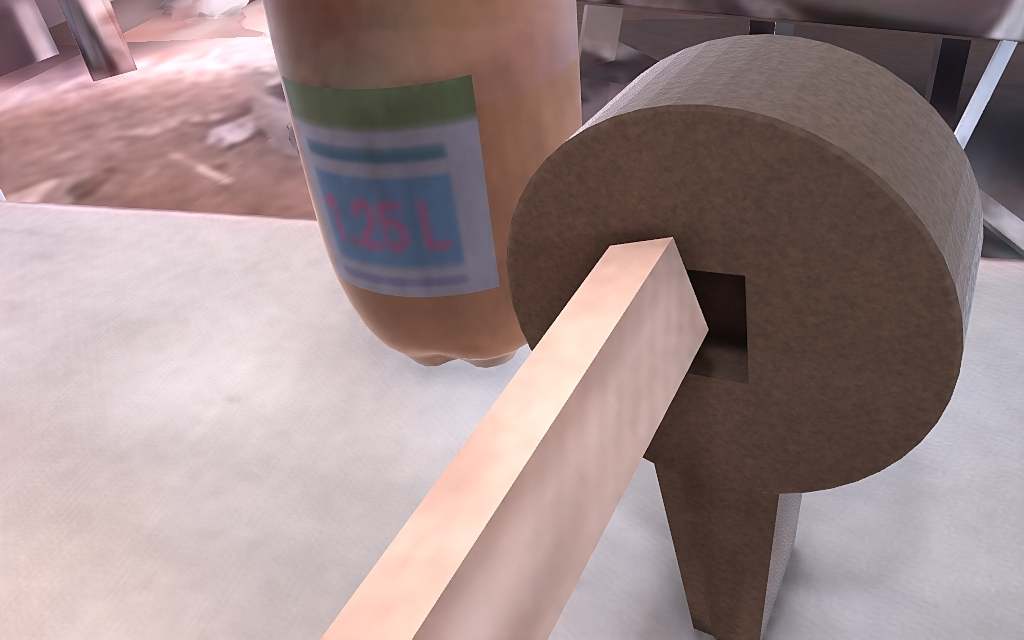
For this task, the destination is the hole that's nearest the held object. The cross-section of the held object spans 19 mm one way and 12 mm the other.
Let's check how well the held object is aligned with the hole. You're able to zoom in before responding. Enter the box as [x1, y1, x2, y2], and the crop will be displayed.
[280, 0, 860, 580]
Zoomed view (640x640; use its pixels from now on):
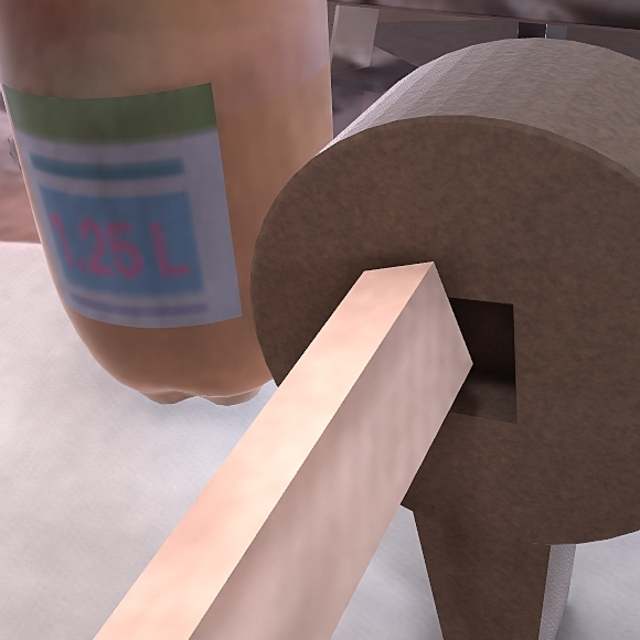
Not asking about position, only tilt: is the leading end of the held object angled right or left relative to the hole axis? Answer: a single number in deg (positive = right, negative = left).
-2
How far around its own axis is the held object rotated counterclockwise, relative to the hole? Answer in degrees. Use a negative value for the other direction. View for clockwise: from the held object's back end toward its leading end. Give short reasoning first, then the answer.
Across its leading end, its midline runs from (397, 266) to (438, 365)
Matched to the hole, that would run from (411, 266) to (425, 365)
So it's rolled about 14° counterclockwise
Answer: 14
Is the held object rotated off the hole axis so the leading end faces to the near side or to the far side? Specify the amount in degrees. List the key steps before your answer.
If it were straight, the held object would be seen about 39° from end-on
It's seen about 42° from end-on
Its back end leans 42 - 39 = 3° to the far side, so its leading end points to the near side
Answer: Near side, 3 degrees
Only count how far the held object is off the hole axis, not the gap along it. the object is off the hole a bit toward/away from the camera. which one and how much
toward, 3.8 mm
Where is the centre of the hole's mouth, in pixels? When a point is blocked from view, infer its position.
(466, 359)
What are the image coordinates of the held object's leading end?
(418, 317)
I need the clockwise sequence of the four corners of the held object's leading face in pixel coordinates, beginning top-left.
(364, 271), (433, 261), (473, 363), (405, 367)
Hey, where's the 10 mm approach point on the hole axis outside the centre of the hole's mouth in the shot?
(444, 396)
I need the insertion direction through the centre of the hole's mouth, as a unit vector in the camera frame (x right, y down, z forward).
[0.49, -0.55, 0.68]
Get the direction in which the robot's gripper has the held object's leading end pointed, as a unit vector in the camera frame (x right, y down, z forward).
[0.48, -0.60, 0.65]
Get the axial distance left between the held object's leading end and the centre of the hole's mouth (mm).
1.9 mm
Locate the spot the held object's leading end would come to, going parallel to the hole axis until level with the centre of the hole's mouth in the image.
(423, 311)
